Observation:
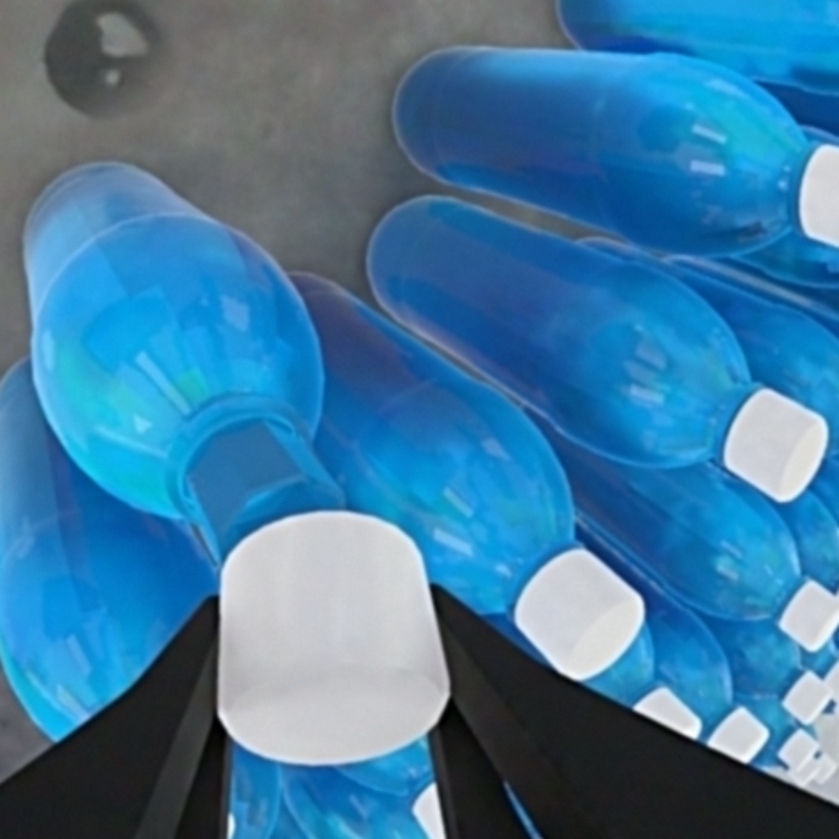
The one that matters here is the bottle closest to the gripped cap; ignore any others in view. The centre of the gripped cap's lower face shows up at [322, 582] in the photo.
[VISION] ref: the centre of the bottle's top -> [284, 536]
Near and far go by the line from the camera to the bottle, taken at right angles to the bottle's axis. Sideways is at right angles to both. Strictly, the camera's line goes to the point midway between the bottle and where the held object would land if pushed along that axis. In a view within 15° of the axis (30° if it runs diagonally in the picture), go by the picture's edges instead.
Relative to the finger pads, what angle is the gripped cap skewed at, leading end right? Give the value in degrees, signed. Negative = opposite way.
-0.8
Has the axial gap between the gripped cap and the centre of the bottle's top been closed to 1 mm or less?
no
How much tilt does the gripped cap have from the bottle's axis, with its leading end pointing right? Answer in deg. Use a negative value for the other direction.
21.0
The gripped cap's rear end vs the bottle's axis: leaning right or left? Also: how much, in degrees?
left, 21.0 deg
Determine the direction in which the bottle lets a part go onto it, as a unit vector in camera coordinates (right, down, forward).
[-0.34, -0.37, 0.86]
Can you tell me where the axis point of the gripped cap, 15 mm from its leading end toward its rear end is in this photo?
[330, 664]
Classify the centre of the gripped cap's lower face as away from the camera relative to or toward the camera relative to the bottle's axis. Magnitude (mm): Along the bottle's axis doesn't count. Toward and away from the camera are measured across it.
toward, 3.6 mm
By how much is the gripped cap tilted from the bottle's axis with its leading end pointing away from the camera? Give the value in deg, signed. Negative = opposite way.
-1.3
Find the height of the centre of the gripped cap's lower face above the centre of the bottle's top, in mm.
17.7 mm
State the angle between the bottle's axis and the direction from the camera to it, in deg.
41.7 deg
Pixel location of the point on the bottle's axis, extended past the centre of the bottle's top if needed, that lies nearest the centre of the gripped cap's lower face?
[325, 599]
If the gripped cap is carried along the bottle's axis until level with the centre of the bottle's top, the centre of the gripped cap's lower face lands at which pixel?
[281, 519]
